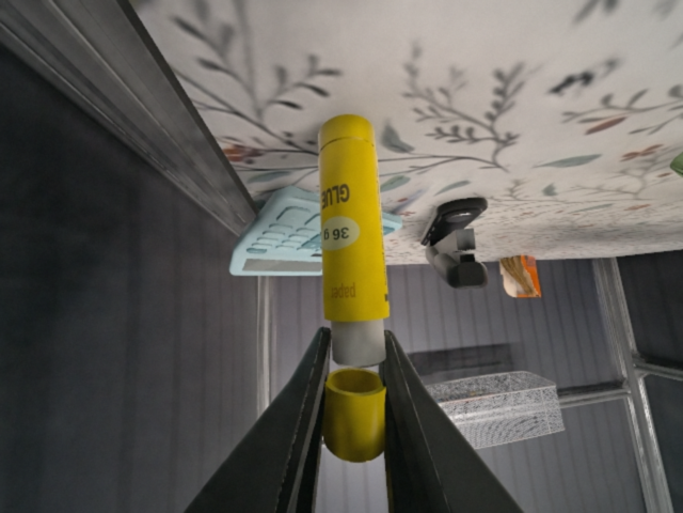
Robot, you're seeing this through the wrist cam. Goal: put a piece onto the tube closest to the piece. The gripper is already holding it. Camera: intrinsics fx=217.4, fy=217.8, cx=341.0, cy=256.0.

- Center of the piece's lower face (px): [355, 380]
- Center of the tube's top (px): [359, 359]
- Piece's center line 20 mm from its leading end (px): [355, 432]
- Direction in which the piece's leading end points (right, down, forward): [0.02, -0.99, 0.11]
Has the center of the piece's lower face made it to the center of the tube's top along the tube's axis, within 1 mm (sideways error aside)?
No
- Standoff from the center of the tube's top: 11.8 mm
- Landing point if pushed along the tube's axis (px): [353, 350]
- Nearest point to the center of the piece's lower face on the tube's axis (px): [361, 394]
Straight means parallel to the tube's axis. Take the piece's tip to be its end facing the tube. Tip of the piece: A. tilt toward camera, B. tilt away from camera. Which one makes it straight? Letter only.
B
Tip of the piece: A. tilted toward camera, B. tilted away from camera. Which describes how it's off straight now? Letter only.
A
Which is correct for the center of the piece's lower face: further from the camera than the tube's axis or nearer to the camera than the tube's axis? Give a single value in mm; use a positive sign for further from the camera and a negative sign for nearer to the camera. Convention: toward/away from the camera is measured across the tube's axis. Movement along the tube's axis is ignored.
12.6
